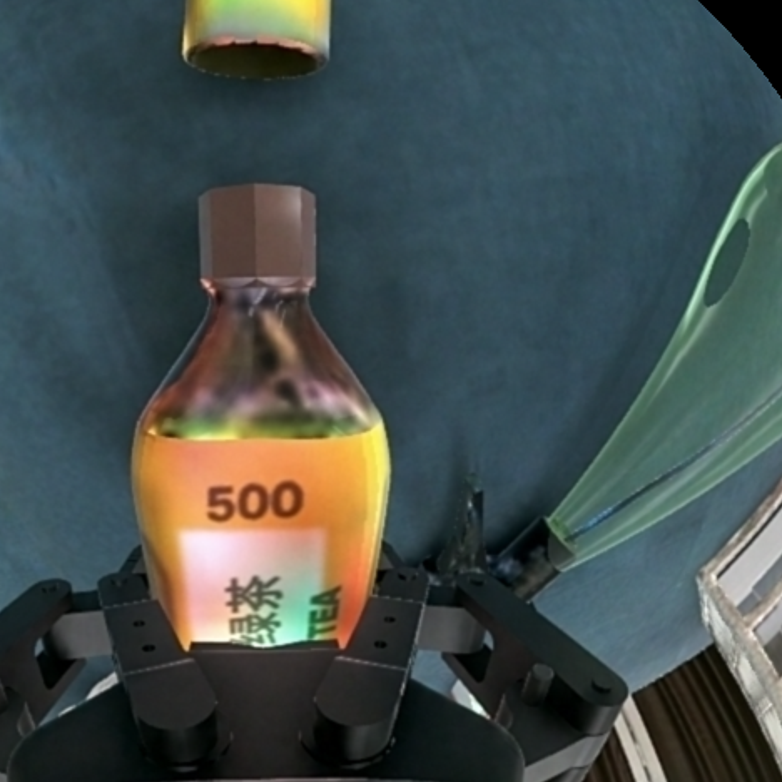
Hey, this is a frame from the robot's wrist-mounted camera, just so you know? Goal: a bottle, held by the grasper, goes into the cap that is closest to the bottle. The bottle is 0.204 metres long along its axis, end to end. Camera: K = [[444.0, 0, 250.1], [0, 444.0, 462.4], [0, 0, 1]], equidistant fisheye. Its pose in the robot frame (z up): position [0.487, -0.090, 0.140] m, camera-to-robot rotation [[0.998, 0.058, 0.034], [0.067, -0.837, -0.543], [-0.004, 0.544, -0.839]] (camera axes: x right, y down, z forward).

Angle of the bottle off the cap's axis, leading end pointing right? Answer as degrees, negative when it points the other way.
-3.6
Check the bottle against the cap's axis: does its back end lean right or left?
right
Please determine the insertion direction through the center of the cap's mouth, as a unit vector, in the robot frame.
[-0.03, 1.00, 0.00]
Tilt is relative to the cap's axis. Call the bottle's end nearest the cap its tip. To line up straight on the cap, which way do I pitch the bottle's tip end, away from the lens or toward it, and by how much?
Toward the lens, 9.0°
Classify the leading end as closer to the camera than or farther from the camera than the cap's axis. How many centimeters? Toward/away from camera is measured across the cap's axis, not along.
farther, 0.19 cm
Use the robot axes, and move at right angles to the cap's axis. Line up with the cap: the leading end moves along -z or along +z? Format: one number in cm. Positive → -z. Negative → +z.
-0.19
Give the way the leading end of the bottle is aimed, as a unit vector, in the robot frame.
[-0.09, 0.98, -0.15]
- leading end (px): [256, 194]
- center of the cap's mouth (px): [255, 62]
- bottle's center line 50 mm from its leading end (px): [260, 392]
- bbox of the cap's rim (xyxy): [191, 42, 319, 78]
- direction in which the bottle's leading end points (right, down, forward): [-0.02, -0.91, -0.41]
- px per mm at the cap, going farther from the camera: 1.2
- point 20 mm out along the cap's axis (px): [251, 138]
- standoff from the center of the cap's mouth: 3.40 cm
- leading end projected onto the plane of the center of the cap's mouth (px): [262, 64]
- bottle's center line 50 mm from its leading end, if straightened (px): [248, 383]
